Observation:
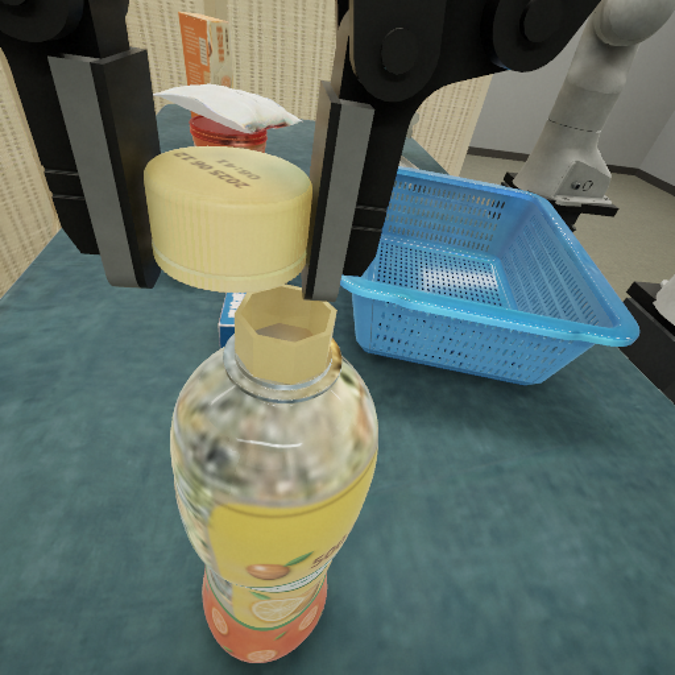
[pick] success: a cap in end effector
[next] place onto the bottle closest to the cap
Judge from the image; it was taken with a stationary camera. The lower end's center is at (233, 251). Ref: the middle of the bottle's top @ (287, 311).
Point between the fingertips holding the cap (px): (233, 246)
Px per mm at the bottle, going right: 4.0
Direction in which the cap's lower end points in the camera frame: [-0.15, 0.75, 0.64]
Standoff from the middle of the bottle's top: 17 mm
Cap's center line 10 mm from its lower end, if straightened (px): (232, 205)
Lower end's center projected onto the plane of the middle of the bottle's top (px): (235, 315)
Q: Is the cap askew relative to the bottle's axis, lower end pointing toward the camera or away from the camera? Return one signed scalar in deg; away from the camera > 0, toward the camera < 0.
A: 0
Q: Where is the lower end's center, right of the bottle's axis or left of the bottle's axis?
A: Left
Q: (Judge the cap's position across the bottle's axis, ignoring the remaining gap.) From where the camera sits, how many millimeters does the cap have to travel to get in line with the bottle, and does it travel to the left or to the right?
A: 12 mm, to the right
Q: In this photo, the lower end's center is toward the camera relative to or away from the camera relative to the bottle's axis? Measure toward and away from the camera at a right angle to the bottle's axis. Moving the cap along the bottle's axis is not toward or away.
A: Toward
